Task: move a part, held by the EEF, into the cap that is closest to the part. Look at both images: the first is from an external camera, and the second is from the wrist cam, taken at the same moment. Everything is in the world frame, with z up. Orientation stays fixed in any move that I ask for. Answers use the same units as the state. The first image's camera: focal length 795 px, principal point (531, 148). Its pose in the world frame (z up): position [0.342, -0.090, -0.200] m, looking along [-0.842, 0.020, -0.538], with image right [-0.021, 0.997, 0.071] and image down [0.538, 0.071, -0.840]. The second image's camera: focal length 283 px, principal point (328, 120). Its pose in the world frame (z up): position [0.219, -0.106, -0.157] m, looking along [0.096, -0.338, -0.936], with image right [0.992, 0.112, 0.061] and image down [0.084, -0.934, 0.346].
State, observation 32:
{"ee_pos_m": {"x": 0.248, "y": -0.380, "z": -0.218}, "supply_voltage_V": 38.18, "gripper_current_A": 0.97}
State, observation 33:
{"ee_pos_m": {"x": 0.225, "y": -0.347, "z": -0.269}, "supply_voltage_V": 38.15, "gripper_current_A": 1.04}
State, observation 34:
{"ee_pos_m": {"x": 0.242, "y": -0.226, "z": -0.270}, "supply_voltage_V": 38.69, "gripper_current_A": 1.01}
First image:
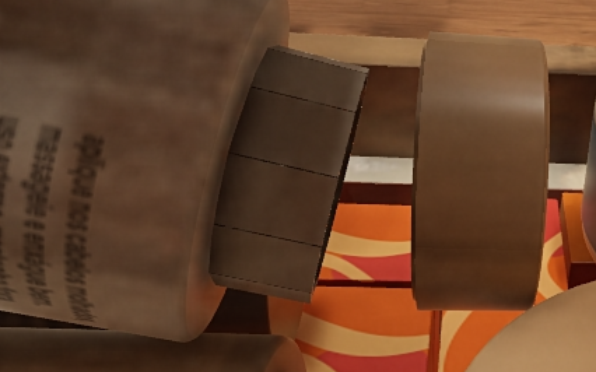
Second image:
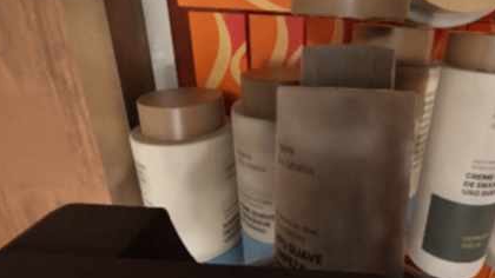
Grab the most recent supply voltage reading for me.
38.69 V
